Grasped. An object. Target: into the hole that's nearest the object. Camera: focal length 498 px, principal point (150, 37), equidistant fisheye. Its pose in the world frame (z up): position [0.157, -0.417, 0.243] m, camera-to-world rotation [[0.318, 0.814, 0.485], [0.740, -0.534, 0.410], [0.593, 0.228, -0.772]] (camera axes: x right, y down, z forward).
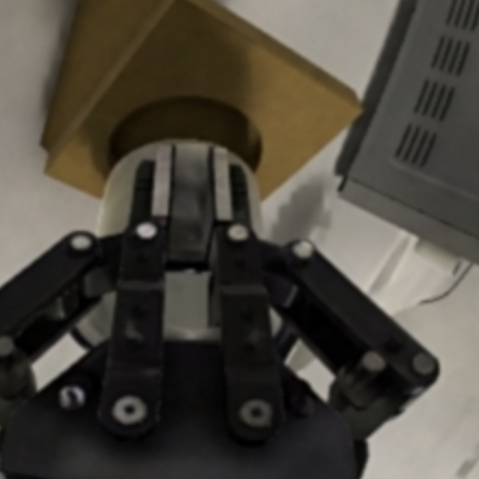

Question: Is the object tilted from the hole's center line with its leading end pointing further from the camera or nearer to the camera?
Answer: further
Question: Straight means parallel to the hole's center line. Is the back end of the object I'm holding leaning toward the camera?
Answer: Yes.
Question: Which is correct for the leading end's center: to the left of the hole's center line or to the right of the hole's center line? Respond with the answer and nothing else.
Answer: left
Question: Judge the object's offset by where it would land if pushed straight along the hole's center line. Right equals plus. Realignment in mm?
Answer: 2.1 mm
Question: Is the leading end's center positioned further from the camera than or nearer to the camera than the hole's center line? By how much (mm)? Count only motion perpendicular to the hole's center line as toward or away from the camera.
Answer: further, 18.2 mm
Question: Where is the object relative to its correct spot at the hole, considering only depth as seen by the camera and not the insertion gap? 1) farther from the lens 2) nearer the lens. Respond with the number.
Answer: 1
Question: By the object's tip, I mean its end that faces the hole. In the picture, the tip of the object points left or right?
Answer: right
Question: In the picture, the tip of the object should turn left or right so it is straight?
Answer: left
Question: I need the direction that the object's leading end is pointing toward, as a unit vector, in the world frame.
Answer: [0.10, 0.66, -0.75]
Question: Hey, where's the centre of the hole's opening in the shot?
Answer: (184, 157)
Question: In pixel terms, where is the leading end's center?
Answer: (181, 194)
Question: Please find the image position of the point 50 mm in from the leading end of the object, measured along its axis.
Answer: (179, 270)
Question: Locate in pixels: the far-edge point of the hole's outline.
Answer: (186, 206)
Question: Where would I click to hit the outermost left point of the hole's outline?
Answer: (106, 159)
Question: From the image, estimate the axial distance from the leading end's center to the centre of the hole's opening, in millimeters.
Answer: 9.8 mm
